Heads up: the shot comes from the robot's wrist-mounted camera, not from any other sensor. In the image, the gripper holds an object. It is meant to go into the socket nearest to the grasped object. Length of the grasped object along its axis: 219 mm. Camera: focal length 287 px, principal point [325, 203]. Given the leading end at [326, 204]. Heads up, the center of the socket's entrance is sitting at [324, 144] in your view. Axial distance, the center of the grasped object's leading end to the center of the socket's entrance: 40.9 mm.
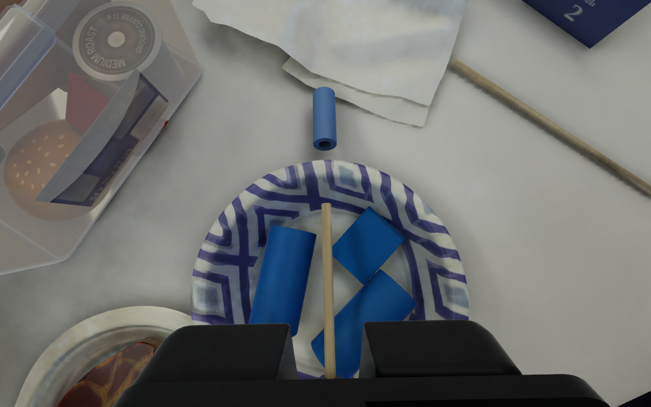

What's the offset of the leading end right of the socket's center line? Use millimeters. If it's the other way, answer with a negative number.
0
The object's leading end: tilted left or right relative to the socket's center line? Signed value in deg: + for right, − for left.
-0.1
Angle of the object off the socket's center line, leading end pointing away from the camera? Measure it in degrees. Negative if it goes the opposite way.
-1.5
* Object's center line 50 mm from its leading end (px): [328, 297]
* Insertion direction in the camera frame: [-0.02, -0.94, 0.35]
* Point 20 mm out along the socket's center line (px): [325, 173]
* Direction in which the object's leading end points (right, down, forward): [-0.02, -0.95, 0.32]
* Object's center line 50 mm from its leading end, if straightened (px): [328, 297]
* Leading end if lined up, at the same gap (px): [326, 206]
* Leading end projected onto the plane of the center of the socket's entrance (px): [325, 141]
